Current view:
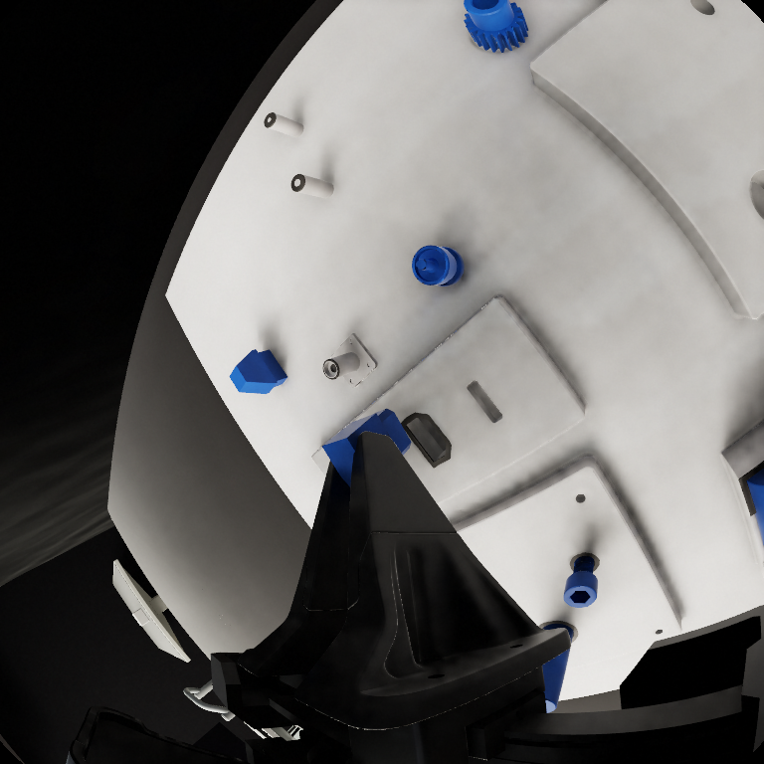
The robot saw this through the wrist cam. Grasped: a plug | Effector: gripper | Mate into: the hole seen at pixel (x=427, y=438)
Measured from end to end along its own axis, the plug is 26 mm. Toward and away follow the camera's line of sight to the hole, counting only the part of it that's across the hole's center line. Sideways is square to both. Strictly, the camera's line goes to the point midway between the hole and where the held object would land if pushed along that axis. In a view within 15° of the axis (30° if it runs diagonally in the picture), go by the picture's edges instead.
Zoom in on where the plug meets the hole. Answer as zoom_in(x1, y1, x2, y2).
zoom_in(350, 340, 510, 500)
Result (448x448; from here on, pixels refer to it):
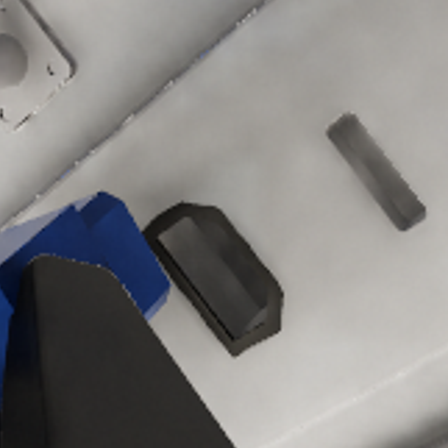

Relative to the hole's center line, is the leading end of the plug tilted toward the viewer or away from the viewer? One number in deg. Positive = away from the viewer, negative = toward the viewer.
-8

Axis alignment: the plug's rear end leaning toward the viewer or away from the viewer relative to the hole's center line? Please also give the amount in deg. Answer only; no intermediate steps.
away, 8°

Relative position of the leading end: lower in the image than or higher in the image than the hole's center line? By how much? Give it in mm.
higher, 10 mm

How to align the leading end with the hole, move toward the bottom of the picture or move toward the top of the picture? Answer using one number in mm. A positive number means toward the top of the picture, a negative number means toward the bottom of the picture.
-10

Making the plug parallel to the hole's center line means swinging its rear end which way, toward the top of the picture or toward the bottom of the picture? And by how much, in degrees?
up, 4°

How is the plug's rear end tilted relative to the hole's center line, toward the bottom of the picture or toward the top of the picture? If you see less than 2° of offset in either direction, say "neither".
down

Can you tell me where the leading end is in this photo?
[123, 250]

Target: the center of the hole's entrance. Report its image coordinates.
[216, 274]

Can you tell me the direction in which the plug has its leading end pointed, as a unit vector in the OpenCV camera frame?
[0.52, -0.39, 0.76]

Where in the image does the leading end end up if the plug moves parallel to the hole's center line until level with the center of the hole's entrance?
[174, 211]
